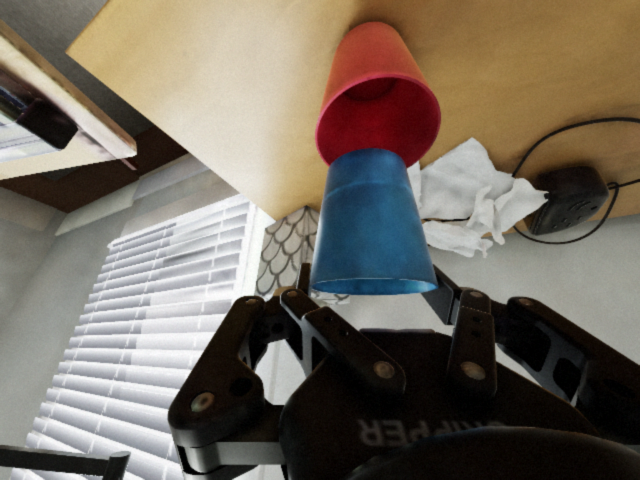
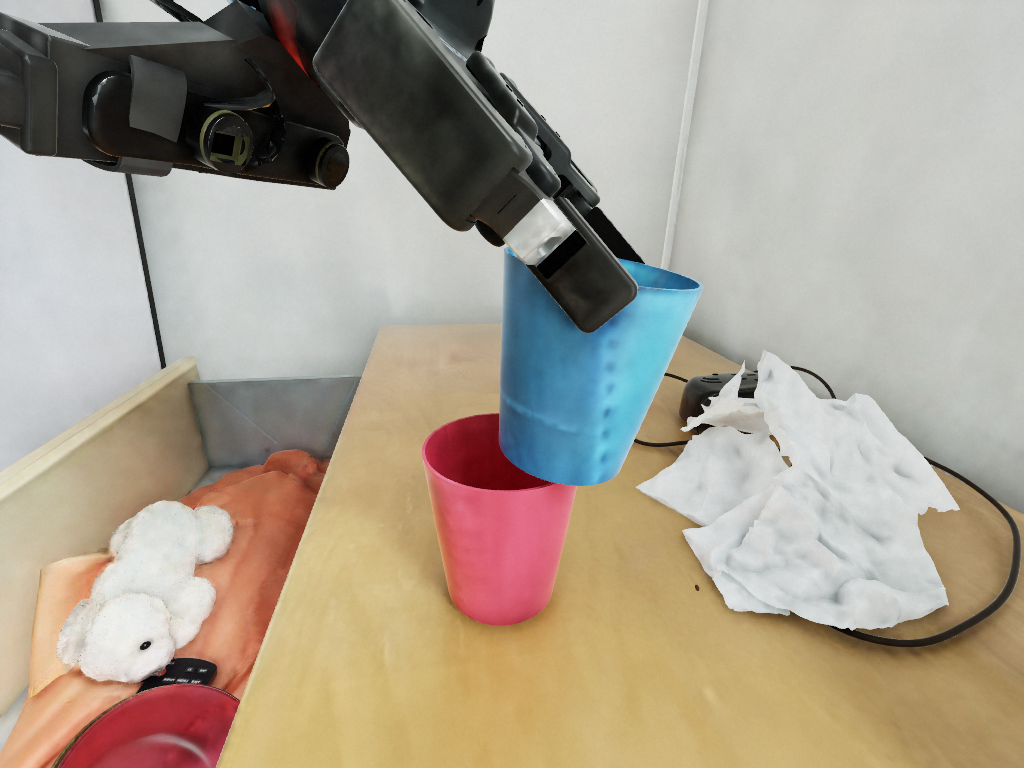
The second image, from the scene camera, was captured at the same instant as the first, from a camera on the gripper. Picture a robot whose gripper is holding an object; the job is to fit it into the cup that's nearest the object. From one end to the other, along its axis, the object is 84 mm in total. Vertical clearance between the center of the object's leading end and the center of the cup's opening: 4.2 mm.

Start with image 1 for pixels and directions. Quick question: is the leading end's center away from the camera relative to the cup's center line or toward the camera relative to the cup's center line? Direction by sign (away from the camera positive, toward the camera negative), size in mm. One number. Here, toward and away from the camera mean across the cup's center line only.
26.5

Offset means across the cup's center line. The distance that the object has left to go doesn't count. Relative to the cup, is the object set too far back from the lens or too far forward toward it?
Too far back from the lens, 26.5 mm.

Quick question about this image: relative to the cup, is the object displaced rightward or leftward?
It's displaced leftward.

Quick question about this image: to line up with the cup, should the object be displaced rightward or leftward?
It should be displaced rightward.

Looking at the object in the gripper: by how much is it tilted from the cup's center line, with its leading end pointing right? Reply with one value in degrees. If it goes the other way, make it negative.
1.3

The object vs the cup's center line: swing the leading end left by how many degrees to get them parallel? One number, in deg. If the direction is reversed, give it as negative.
1.3

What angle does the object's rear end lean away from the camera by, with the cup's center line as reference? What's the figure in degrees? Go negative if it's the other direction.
7.8

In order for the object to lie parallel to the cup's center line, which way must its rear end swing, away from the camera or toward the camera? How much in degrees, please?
Toward, 7.8 deg
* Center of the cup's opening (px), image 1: (374, 138)
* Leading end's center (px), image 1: (365, 174)
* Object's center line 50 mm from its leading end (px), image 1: (367, 238)
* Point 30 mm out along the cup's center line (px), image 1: (378, 174)
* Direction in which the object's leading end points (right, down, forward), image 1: [0.03, -0.95, 0.33]
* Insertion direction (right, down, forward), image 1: [0.04, -0.89, 0.45]
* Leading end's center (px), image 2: (559, 449)
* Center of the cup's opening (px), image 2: (503, 446)
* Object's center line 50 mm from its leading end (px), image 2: (583, 346)
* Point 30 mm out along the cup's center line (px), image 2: (504, 388)
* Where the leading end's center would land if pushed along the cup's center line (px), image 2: (559, 457)
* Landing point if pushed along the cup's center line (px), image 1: (365, 169)
